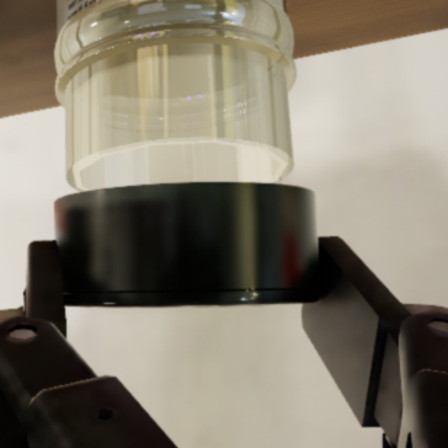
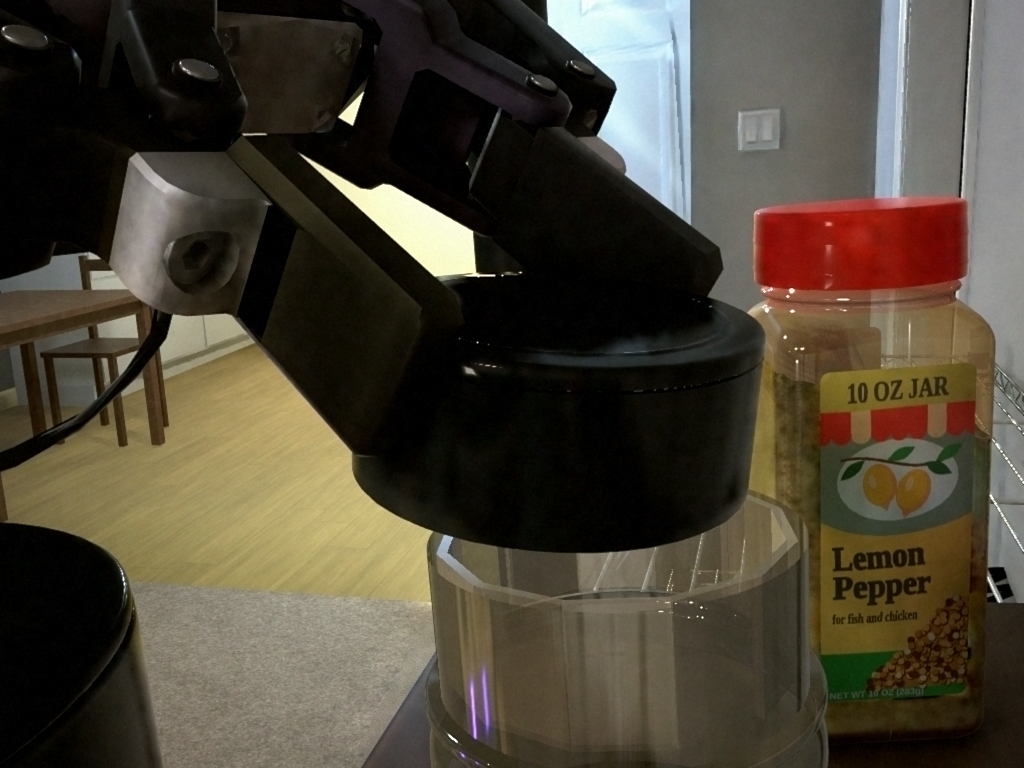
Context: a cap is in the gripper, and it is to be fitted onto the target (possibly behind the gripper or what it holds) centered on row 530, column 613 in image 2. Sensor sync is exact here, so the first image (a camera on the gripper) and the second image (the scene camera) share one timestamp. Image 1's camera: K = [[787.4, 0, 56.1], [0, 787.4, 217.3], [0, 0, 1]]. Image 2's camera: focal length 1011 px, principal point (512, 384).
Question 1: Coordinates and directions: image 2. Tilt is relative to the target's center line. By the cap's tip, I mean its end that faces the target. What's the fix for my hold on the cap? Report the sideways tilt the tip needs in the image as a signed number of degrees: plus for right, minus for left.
7°

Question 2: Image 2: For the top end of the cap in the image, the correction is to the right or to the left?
left

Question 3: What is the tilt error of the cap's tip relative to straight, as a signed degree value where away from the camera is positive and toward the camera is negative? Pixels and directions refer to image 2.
+5°

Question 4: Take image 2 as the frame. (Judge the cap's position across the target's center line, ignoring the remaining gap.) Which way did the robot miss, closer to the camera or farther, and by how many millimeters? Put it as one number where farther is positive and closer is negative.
+5 mm
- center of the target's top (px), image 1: (177, 175)
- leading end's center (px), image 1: (181, 199)
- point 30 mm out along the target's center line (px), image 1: (184, 308)
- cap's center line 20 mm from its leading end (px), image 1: (184, 294)
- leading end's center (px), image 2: (549, 465)
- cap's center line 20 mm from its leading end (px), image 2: (558, 325)
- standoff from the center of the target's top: 8 mm
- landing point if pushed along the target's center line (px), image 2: (552, 520)
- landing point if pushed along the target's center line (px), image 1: (179, 162)
